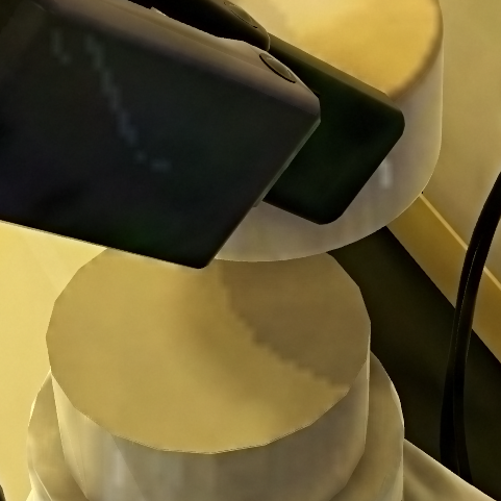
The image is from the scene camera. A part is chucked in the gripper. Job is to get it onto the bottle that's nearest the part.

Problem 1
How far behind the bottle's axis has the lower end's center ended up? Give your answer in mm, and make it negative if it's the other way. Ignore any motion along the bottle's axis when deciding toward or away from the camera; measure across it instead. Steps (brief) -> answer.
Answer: Lower end at (259, 142), bottle at (207, 328)
Gap along the axis ≈ 18.7 mm
Pushed straight on, it lands at (262, 221)
Its miss has a component of 104.3 px away from the viewer
Scale that way ≈ 4.0 px/mm
Offset = 104.3 / 4.0 = 26.1 mm
Final answer: 26.1
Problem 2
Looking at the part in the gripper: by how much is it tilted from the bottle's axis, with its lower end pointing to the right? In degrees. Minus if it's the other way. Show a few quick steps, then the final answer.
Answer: Lower end at (259, 142)
20 mm back along its center line: (257, 49)
If it were straight, that would be at (257, 49)
The difference has a component of 0.4 px to the right
At about 6.07 px/mm, that's 0.4 / 6.07 = 0.1 mm
Its back end leans asin(0.1 / 20) = 0° that way
Final answer: 0
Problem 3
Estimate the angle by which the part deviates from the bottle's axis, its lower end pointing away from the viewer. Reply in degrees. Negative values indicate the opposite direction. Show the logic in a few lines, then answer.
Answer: Lower end at (259, 142)
20 mm back along its center line: (257, 49)
If it were straight, that would be at (257, 49)
The difference has a component of 0.3 px toward the viewer
At about 3.77 px/mm, that's 0.3 / 3.77 = 0.1 mm
Its back end leans asin(0.1 / 20) = 0° that way
Final answer: 0
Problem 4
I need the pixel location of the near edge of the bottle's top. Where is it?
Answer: (211, 453)
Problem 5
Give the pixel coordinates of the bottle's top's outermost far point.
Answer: (203, 217)
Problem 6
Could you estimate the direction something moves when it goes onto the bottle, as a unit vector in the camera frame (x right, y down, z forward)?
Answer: [0.05, 0.67, 0.74]
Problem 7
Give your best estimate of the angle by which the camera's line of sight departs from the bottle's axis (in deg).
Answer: 44°
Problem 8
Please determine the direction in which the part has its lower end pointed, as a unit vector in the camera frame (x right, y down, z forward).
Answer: [0.05, 0.67, 0.74]
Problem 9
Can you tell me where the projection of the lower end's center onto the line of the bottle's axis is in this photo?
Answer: (202, 249)
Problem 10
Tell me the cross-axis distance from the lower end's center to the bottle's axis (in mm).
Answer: 28.1 mm
